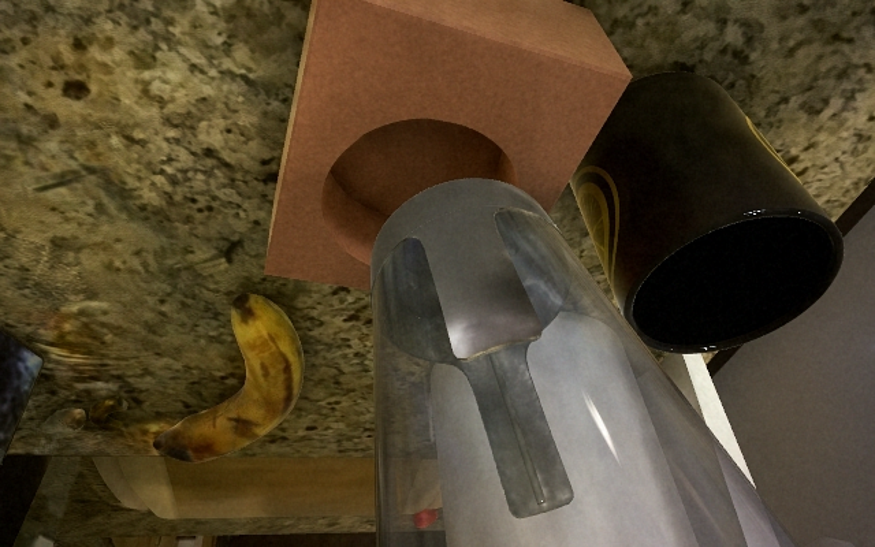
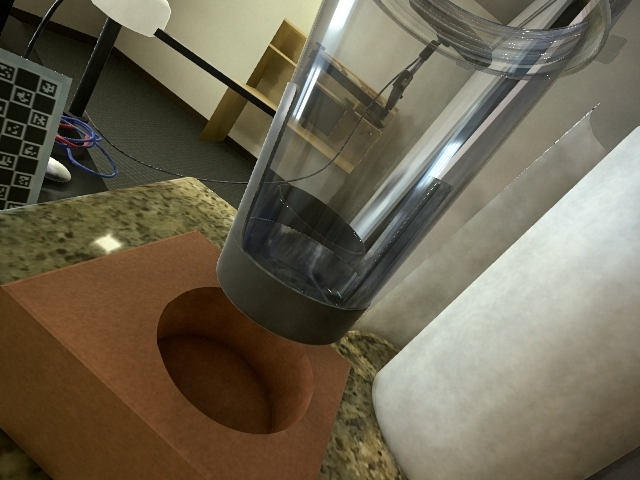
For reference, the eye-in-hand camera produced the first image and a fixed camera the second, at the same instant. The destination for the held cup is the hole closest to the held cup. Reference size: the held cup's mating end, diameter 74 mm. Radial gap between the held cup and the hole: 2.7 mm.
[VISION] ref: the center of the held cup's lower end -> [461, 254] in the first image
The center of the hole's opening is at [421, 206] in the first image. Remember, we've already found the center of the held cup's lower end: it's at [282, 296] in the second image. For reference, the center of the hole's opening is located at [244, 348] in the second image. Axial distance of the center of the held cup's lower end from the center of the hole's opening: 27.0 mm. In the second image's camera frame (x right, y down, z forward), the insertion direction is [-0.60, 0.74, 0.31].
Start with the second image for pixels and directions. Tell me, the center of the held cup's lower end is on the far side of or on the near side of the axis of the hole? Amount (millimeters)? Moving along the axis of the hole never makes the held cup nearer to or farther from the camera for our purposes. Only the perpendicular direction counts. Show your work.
The second image: leading end at [282, 296], hole at [244, 348]
The first image: leading end at [461, 254], hole at [421, 206]
Let g be the gap along the axis, d the offset away from the second image's camera, and s the offset to the right in the second image
s ≈ -1.8 mm
In the second image it looks 29.0 mm out along the axis: 0.77 g + 0.64 d = 29.0
In the first image it looks 12.6 mm across the axis (right is positive): 0.94 d - 0.35 s = 12.6
Solving: g = 27.1 mm, d = 12.7 mm
So: Far side, 12.7 mm

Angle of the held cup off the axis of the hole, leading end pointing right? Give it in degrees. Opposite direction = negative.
8

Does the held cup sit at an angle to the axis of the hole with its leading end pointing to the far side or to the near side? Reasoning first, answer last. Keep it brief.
If it were straight, the held cup would be seen about 60° from end-on
It's seen about 63° from end-on
Its rear end leans 63 - 60 = 3° to the far side, so its leading end points to the near side
So: Near side
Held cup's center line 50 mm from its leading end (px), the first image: [494, 351]
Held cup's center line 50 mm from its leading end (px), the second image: [335, 207]
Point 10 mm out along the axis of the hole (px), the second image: [255, 334]
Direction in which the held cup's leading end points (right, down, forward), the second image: [-0.50, 0.83, 0.26]
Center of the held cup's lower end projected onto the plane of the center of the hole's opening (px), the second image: [252, 332]
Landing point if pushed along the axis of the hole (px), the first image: [453, 207]
